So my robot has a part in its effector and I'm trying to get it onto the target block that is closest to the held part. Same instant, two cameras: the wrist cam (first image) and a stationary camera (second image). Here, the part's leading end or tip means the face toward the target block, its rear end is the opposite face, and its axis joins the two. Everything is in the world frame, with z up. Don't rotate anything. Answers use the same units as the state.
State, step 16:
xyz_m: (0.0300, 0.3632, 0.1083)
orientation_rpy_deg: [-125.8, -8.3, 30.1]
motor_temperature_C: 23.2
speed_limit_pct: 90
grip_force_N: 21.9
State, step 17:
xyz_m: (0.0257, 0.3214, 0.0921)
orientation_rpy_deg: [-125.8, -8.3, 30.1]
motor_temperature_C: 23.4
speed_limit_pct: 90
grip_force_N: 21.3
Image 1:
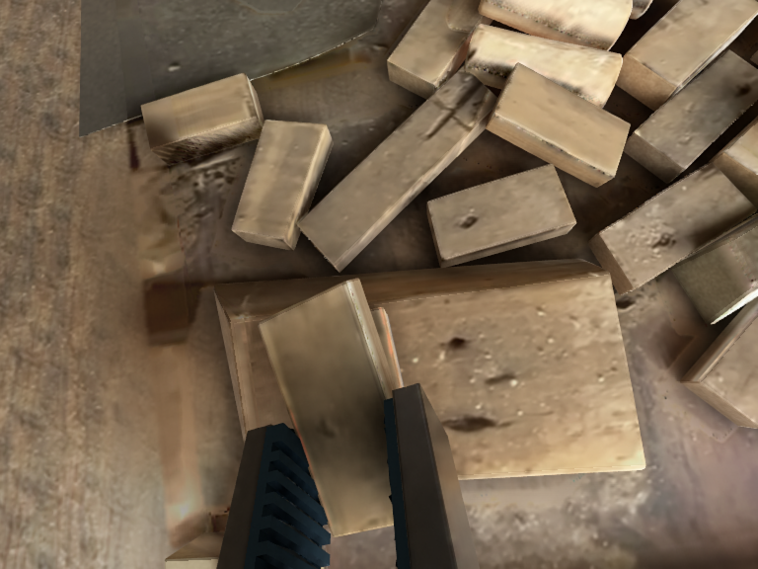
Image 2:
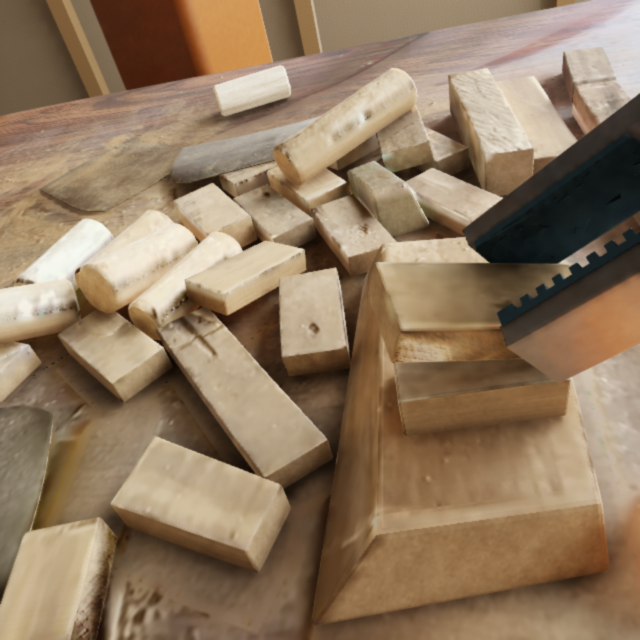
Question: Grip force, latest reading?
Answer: 21.3 N
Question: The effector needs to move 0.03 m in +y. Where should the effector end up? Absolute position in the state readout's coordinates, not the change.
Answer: (0.0257, 0.3514, 0.0921)
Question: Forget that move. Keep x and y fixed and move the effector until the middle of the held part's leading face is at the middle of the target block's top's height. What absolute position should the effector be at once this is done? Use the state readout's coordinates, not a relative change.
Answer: (0.0257, 0.3214, 0.0815)
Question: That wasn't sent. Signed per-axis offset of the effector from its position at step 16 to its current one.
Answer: (-0.0043, -0.0418, -0.0162)
